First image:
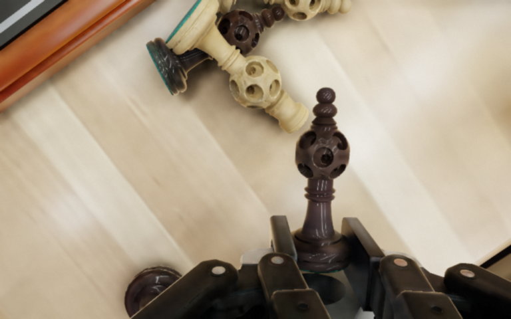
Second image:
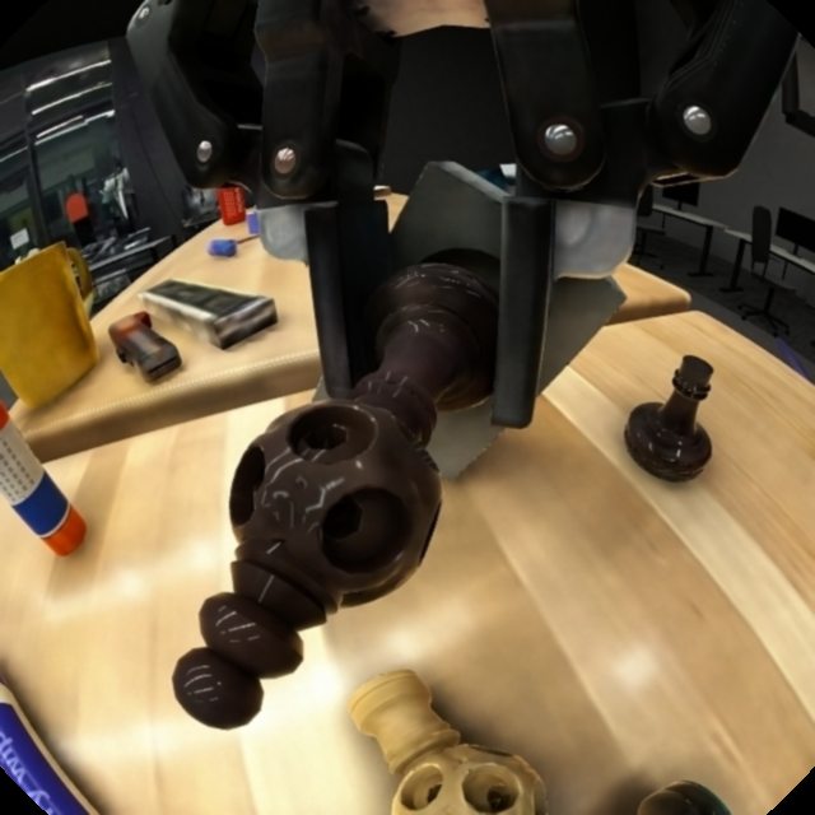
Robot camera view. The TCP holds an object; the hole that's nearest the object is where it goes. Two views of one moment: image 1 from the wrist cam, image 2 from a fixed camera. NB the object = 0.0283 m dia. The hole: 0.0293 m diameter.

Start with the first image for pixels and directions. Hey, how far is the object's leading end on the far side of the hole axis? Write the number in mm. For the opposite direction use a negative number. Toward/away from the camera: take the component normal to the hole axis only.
-0.4

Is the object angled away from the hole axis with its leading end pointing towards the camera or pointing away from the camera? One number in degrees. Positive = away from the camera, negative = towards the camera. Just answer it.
1

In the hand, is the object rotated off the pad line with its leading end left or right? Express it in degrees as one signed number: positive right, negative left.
1

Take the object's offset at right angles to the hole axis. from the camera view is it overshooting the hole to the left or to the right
to the right
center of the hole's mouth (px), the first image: (309, 288)
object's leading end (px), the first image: (316, 258)
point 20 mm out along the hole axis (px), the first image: (308, 242)
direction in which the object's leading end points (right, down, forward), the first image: [-0.01, 0.99, 0.17]
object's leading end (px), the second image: (441, 332)
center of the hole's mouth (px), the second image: (464, 311)
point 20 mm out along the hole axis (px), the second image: (449, 353)
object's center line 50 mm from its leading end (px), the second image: (312, 551)
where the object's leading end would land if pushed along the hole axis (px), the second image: (452, 307)
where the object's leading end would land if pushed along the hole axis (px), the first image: (316, 288)

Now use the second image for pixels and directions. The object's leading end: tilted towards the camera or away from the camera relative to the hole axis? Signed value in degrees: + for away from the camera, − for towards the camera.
1

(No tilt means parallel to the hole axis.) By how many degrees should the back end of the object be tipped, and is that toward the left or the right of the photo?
3°, toward the right.

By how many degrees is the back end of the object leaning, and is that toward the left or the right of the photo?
3°, toward the left.
